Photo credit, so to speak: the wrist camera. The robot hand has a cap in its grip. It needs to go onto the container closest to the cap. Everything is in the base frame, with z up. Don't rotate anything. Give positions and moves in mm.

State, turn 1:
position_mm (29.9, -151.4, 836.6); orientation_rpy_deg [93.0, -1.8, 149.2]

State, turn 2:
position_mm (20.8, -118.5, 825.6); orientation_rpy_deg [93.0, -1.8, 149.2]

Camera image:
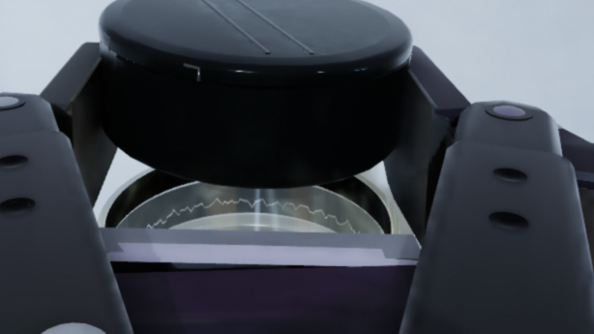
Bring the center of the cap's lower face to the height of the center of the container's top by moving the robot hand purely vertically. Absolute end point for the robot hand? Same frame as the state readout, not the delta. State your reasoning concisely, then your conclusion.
Now at (20.8, -118.5, 825.6)
Move by (0.0, 0.0, -8.9)
x: 20.8 + 0.0 = 20.8
y: -118.5 + 0.0 = -118.5
z: 825.6 - 8.9 = 816.7
Final answer: (20.8, -118.5, 816.7)
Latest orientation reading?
[93.0, -1.8, 149.2]
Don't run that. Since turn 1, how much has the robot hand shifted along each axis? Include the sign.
(-9.1, 32.9, -11.0)
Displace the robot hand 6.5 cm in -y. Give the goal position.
(20.8, -183.5, 825.6)
